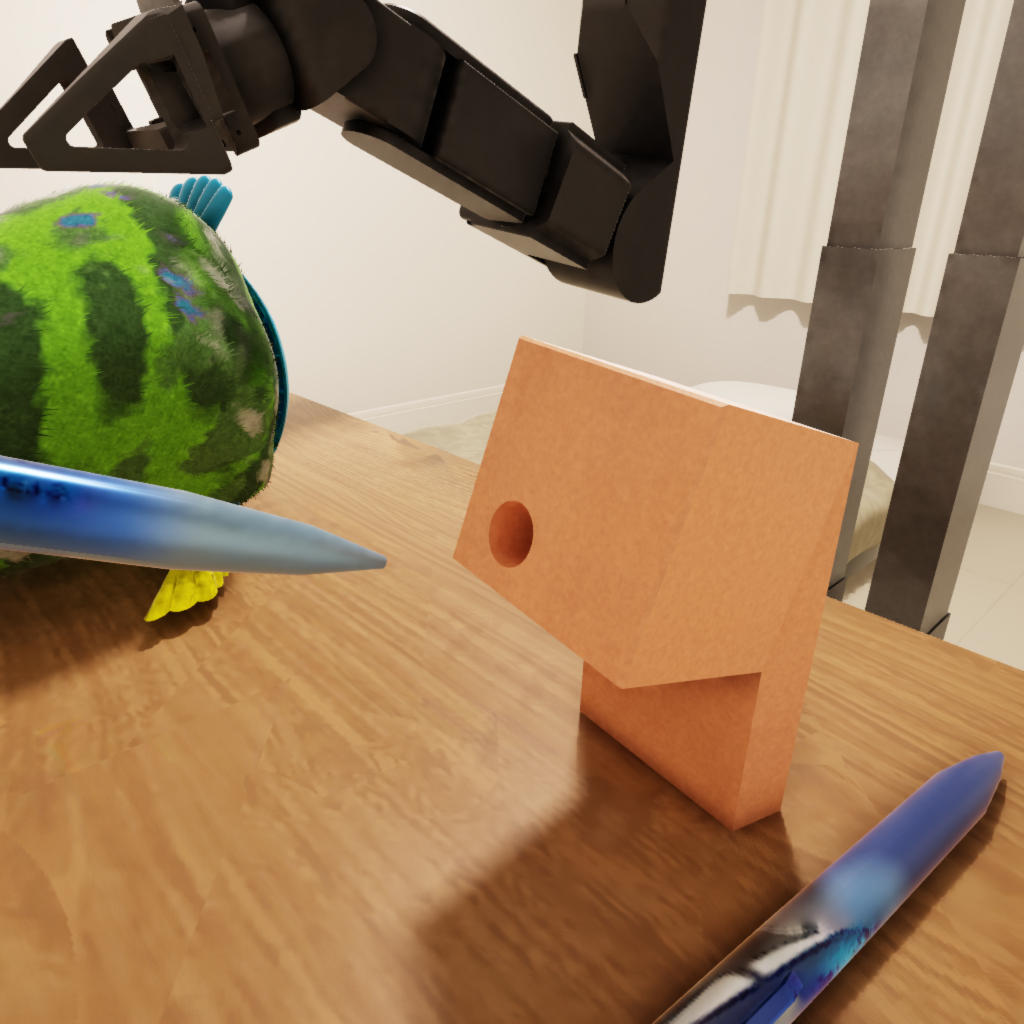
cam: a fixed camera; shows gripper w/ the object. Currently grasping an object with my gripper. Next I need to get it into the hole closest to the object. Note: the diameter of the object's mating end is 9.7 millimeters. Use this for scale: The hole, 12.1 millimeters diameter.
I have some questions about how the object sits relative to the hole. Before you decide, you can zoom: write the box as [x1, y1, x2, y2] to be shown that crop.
[200, 260, 710, 770]
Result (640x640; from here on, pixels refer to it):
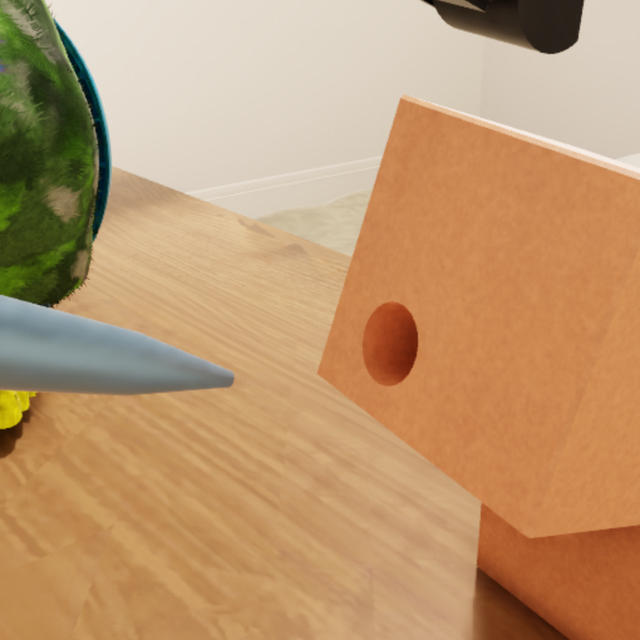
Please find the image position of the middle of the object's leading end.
(229, 379)
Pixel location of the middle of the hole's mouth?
(389, 343)
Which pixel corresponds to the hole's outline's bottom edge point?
(387, 386)
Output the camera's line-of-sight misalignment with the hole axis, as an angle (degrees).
49.2
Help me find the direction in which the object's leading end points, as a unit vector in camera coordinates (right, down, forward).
[0.73, 0.17, 0.67]
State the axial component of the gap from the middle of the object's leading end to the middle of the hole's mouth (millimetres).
29.0
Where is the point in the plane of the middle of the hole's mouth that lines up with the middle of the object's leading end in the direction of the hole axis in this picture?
(409, 385)
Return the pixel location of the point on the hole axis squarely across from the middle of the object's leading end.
(211, 331)
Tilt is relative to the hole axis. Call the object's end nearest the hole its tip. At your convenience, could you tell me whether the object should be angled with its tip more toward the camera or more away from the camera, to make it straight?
Toward
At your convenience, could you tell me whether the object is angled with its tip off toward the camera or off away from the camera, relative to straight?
Away
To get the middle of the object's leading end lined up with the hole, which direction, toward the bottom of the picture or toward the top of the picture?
up
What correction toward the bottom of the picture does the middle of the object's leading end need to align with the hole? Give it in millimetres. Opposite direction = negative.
-5.7
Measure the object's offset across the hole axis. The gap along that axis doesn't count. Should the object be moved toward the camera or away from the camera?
away from the camera
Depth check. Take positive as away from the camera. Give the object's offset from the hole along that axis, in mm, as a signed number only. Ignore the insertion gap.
-4.9
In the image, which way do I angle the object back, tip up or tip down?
Tip up
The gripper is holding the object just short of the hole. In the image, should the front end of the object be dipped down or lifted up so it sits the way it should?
up
